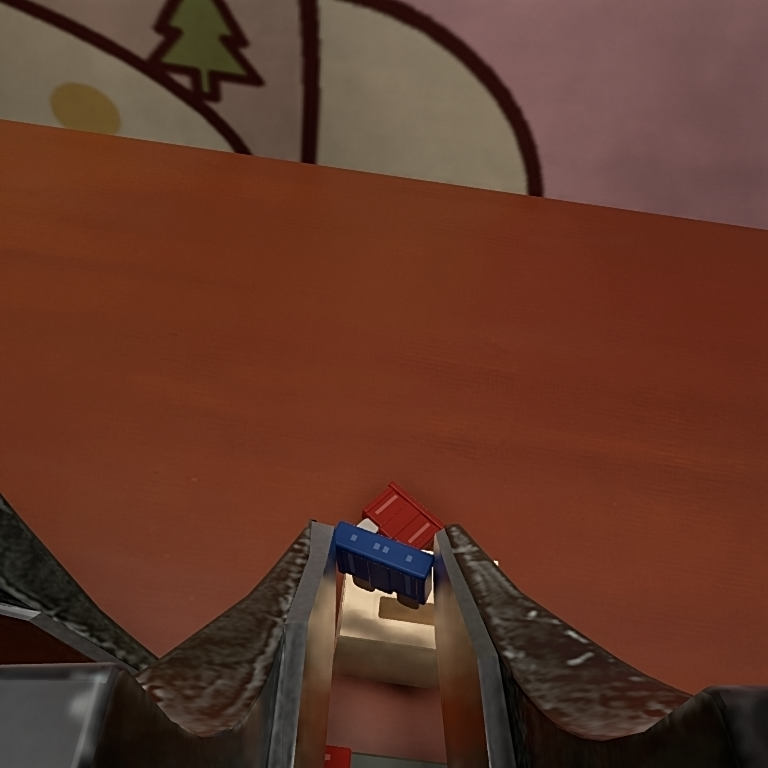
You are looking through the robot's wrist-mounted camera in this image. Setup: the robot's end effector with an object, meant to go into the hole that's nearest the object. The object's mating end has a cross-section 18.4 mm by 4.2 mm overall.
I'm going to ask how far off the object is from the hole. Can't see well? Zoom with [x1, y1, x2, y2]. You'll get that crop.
[190, 428, 530, 768]
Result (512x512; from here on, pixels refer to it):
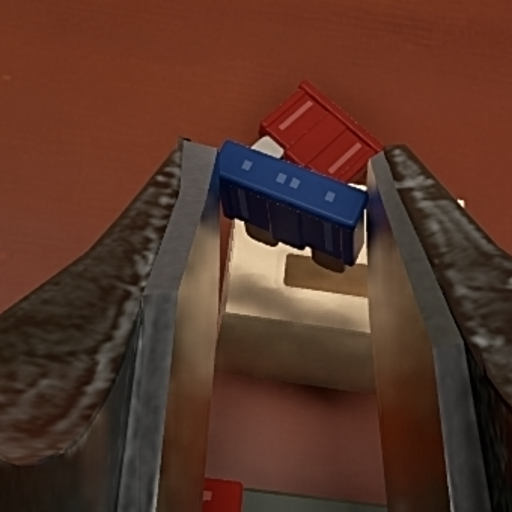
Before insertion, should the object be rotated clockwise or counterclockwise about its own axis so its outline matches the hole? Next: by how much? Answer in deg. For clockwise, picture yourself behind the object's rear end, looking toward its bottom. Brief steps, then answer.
Across its bottom, its midline runs from (247, 235) to (345, 274)
Matched to the hole, that would run from (243, 251) to (349, 258)
So it's rolled about 19° clockwise
=> 19° counterclockwise
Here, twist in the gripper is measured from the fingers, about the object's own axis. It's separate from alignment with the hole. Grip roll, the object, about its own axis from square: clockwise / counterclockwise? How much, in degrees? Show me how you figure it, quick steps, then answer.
Across its bottom, its midline runs from (247, 235) to (345, 274)
Square in the fingers, that would run from (242, 256) to (349, 253)
So it's rolled about 25° clockwise
=> 25° clockwise
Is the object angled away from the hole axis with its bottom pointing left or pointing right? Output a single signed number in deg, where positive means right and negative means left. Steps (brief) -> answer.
Bottom at (295, 254)
10 mm back along its center line: (292, 218)
If it were straight, that would be at (306, 219)
The difference has a component of 13.2 px left
At about 7.94 px/mm, that's 13.2 / 7.94 = 1.7 mm
Its rear end leans asin(1.7 / 10) = 10° that way, so its bottom points right
=> 10
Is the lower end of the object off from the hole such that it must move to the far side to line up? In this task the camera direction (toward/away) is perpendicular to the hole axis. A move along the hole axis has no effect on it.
yes
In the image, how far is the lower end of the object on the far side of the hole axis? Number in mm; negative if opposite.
-7.3
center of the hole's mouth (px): (350, 278)
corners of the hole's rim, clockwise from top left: (286, 252), (416, 271), (415, 305), (282, 285)
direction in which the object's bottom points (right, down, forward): [0.05, 0.65, 0.76]
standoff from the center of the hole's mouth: 15.8 mm
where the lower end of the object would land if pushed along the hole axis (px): (281, 304)
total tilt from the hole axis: 10°
